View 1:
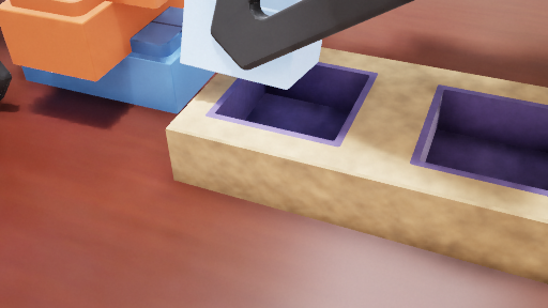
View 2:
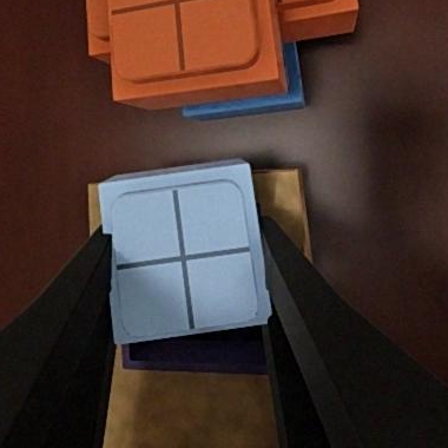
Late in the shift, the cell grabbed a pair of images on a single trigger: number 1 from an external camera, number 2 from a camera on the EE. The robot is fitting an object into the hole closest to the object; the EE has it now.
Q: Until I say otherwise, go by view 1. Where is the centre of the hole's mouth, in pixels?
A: [295, 93]
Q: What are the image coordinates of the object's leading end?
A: [253, 62]
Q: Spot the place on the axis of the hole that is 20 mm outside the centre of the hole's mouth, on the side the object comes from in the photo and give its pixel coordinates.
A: [295, 30]
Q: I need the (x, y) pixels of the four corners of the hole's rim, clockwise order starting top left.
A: [264, 55], [370, 75], [334, 141], [214, 113]
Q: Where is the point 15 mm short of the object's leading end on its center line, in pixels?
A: [259, 11]
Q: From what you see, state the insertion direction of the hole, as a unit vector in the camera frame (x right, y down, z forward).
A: [0.02, 0.78, 0.63]
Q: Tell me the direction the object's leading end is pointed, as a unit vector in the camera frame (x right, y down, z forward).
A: [-0.14, 0.89, 0.43]
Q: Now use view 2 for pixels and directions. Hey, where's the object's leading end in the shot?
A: [185, 232]
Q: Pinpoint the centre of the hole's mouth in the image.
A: [190, 286]
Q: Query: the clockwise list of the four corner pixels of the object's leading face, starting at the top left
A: [113, 175], [240, 158], [260, 291], [128, 309]
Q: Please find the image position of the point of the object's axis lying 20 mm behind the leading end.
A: [183, 253]
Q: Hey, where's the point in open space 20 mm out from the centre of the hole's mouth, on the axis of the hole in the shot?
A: [164, 312]
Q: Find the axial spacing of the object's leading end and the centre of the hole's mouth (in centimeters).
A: 0.6 cm
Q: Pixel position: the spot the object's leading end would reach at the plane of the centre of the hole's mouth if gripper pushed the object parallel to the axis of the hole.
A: [192, 228]
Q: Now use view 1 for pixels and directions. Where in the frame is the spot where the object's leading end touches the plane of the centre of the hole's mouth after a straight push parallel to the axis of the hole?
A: [254, 81]
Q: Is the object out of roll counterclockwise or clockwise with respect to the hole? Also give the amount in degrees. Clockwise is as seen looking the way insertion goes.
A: counterclockwise, 2.7°
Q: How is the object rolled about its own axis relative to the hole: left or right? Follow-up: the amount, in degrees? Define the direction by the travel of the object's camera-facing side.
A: right, 2.7°
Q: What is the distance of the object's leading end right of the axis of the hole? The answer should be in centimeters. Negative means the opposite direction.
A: -1.2
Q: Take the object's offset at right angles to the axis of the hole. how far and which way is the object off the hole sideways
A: 12 mm left
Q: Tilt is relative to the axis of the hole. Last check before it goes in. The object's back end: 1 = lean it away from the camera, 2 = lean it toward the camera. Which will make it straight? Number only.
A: 2
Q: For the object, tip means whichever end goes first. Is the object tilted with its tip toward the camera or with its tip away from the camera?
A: It's tilted 12.8° with its tip toward the camera.
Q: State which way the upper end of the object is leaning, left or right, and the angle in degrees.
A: Right, 9.2 degrees
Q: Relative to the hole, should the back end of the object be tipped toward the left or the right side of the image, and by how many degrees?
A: Toward the left side, 9.2 degrees
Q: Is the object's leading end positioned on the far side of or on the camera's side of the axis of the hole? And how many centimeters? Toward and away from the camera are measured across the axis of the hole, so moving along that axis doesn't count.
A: far side, 0.7 cm
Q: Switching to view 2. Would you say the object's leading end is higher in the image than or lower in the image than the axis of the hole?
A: higher
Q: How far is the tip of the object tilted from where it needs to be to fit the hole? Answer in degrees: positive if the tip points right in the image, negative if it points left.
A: -15.6°
